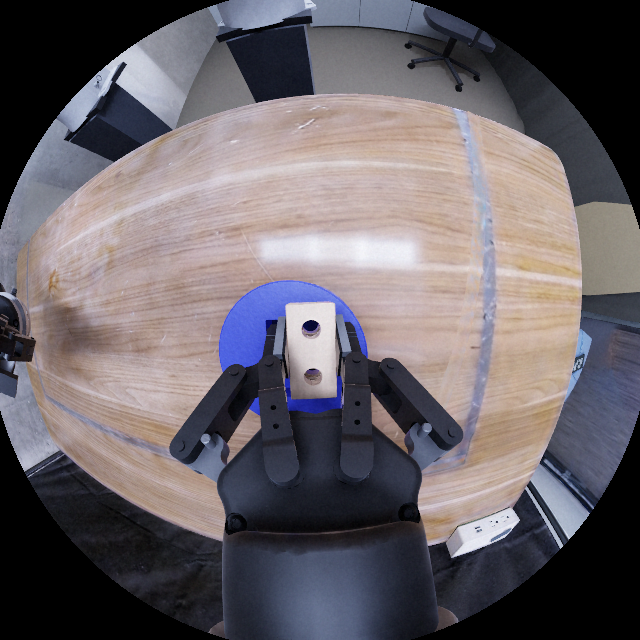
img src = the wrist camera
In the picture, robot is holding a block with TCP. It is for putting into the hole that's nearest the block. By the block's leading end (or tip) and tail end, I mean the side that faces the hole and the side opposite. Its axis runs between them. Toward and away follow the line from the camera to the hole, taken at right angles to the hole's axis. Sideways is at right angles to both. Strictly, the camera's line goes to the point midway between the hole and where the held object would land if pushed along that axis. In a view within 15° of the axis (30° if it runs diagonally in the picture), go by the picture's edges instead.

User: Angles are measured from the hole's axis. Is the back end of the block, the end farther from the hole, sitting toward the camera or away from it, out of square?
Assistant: Toward the camera
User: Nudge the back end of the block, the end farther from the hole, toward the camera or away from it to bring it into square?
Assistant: Away from it
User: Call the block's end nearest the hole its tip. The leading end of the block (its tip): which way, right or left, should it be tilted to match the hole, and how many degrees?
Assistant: Right, 6°
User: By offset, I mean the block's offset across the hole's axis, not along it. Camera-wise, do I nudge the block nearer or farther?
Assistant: farther
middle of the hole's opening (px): (288,360)
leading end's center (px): (311,343)
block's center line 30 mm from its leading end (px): (312,354)
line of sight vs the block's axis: 12°
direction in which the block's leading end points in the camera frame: [-0.06, -0.11, 0.99]
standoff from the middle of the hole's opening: 4 mm
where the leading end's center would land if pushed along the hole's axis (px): (311,342)
